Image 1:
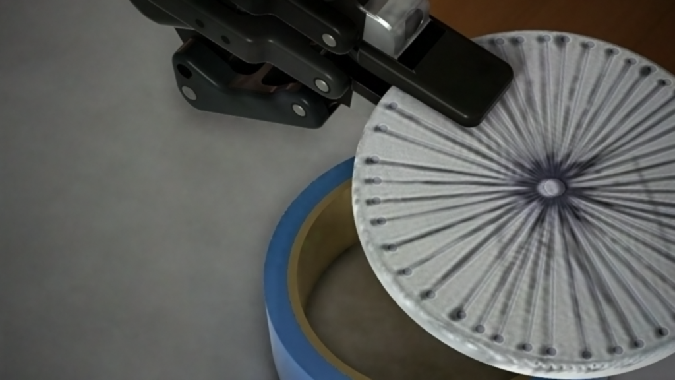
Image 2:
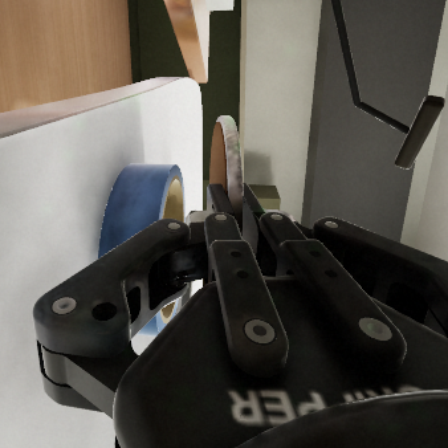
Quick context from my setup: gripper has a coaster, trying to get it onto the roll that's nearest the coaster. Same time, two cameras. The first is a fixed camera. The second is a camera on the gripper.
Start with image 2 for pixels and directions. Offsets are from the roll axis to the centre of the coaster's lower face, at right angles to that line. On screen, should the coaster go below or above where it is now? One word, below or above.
below
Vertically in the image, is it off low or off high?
High
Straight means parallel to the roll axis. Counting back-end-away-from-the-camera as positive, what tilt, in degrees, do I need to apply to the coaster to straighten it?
-8.2 degrees
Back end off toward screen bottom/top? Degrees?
Toward screen top, 2.4°
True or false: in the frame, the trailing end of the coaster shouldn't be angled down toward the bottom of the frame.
False
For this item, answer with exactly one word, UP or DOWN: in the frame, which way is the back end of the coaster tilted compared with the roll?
UP
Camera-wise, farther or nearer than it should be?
Farther
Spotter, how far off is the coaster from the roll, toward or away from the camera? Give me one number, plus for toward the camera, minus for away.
-8.6 mm
